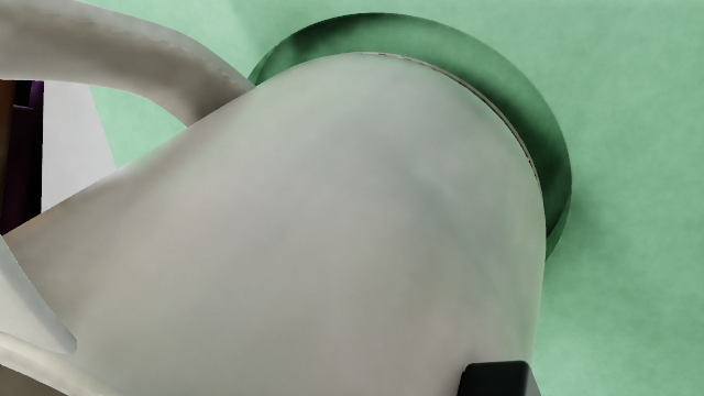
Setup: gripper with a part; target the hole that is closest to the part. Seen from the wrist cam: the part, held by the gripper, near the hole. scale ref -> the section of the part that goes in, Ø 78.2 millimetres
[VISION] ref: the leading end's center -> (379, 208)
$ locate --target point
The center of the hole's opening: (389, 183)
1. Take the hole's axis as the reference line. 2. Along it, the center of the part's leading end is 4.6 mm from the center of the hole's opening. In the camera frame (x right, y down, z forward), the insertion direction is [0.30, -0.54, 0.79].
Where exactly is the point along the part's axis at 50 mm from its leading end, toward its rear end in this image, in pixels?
(292, 337)
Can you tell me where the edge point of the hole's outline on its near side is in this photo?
(463, 31)
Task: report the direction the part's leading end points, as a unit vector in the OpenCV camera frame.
[0.34, -0.44, 0.83]
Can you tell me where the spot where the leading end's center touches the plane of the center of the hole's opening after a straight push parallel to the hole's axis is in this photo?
(384, 198)
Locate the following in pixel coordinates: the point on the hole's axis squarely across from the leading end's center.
(384, 193)
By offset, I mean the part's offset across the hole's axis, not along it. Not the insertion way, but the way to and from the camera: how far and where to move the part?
4.5 mm closer to the camera
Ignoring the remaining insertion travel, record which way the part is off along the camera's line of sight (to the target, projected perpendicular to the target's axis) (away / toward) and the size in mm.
Away, 4.5 mm
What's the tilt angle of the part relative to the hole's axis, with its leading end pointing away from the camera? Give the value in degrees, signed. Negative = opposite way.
5
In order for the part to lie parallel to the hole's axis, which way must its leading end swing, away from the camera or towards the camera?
towards
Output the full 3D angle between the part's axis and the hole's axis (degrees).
7°
